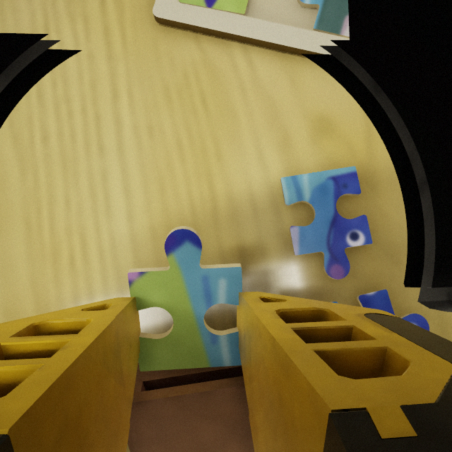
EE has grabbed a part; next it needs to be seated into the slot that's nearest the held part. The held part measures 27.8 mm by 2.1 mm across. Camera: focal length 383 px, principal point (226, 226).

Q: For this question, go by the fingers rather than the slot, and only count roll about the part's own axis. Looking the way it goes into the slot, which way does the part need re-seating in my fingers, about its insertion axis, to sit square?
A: Counterclockwise
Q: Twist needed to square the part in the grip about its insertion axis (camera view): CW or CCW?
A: CCW
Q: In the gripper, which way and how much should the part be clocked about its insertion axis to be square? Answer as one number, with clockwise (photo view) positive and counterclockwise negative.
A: -2°
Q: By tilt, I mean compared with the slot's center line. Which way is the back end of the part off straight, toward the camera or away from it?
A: Away from the camera, by 3°.
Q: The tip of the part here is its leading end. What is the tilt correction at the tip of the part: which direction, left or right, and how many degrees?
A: Right, 7°
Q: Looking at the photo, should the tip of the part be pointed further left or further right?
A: It should be pointed further right.
